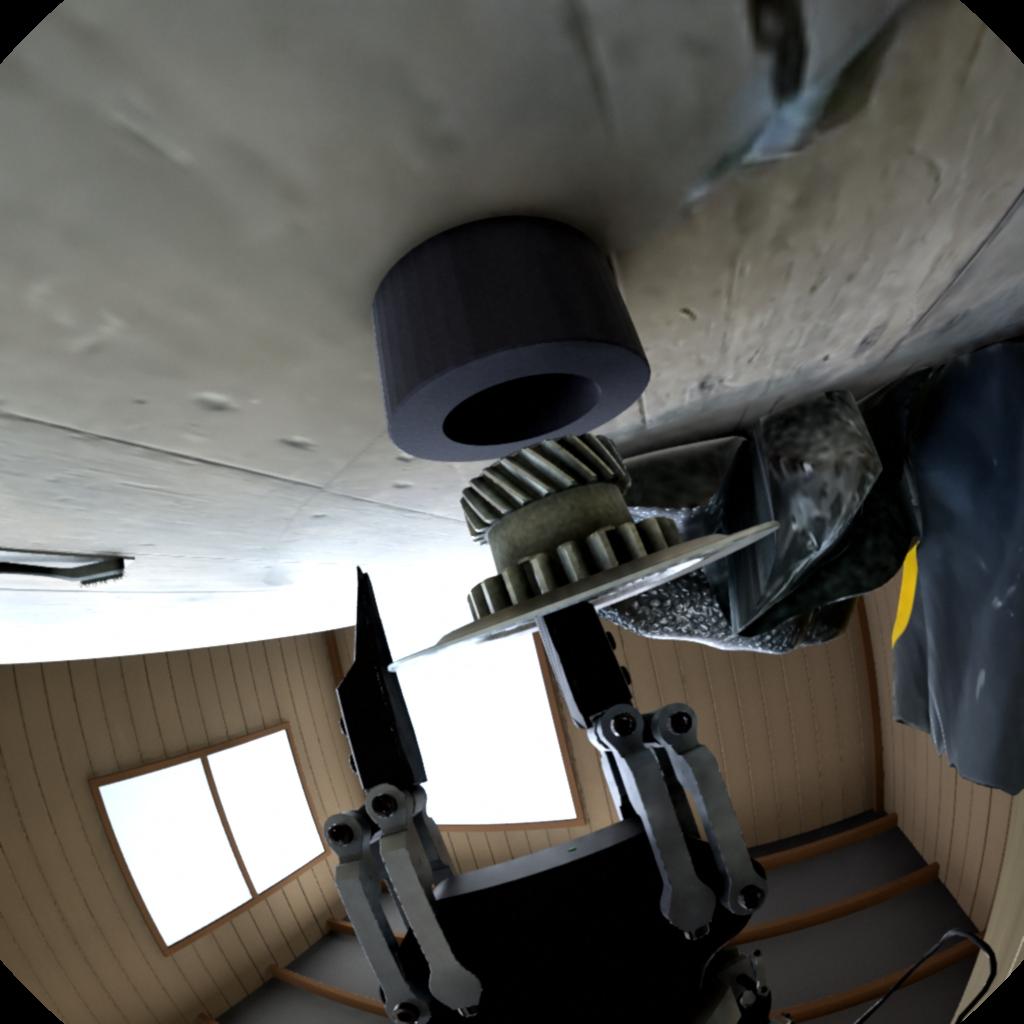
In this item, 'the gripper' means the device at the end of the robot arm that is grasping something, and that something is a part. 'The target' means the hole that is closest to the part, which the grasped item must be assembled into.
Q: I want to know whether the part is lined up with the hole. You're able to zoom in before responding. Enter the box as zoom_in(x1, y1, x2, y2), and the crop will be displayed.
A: zoom_in(310, 320, 710, 720)
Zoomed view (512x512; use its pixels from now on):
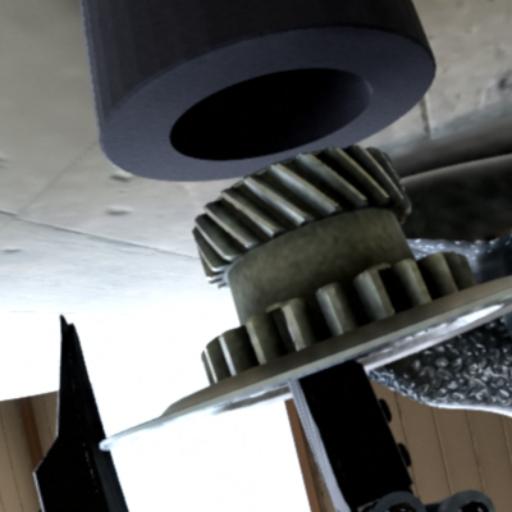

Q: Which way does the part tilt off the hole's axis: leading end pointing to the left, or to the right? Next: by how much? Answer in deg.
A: 6 degrees left

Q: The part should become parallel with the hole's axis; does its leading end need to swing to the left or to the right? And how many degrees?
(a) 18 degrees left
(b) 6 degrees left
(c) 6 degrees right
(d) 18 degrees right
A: c

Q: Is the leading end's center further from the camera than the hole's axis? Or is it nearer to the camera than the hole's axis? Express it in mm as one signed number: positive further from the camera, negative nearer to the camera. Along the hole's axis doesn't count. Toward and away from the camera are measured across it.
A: 0

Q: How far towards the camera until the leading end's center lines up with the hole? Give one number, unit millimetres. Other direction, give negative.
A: 0

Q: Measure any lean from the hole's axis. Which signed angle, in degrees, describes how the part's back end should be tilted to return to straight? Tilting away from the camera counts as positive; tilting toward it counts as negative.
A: +5°

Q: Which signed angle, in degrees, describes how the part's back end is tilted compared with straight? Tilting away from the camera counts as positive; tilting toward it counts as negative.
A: -5°

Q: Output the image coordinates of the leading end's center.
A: (290, 193)

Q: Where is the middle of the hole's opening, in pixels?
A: (272, 120)

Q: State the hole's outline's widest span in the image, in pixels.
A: 209

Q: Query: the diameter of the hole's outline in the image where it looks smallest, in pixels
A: 79

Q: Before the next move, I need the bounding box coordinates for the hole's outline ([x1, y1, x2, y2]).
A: [169, 68, 372, 160]

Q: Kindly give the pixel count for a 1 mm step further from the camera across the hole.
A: 1.6

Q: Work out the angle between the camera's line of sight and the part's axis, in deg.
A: 71

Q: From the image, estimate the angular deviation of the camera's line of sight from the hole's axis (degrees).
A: 68

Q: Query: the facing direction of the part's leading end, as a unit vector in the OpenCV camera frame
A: [-0.32, -0.91, 0.27]

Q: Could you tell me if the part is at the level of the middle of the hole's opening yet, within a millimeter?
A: No

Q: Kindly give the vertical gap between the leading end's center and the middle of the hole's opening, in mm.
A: 18

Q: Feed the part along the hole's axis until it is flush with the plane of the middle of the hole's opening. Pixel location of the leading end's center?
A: (271, 120)
